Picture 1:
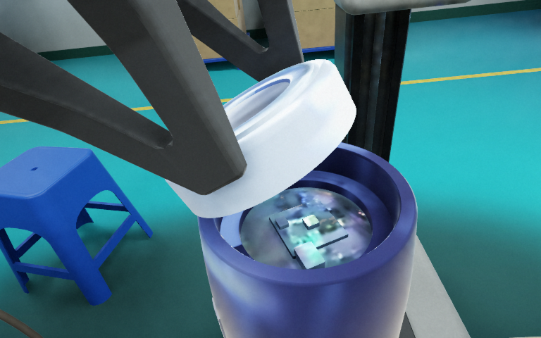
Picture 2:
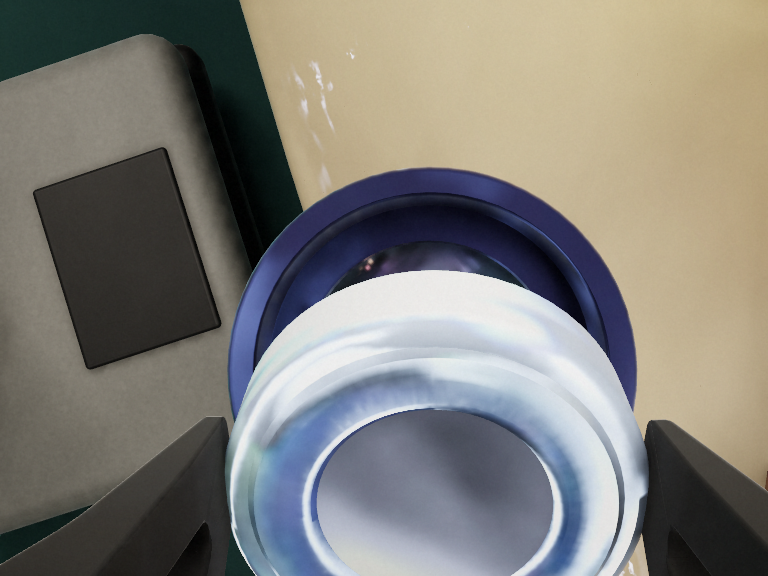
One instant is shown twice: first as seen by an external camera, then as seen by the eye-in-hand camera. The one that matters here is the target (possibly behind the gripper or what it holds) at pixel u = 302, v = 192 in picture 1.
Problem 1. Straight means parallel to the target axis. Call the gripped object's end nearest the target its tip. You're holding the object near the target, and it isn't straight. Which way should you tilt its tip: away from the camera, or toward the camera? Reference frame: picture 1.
away

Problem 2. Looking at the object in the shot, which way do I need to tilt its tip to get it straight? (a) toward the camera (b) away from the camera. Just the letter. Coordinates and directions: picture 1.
b

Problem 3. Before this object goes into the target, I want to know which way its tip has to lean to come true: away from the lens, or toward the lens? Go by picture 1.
Away from the lens

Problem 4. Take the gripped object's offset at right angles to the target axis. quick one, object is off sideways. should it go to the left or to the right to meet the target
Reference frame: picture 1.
to the right

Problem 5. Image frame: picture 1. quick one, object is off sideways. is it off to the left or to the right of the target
to the left

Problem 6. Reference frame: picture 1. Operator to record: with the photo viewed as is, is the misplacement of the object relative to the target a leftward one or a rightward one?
Leftward

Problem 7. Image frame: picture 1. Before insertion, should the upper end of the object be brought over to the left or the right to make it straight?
right

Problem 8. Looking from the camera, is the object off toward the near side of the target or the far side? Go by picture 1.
Far side

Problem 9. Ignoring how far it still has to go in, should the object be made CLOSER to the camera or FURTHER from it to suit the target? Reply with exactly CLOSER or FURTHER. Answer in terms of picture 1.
CLOSER
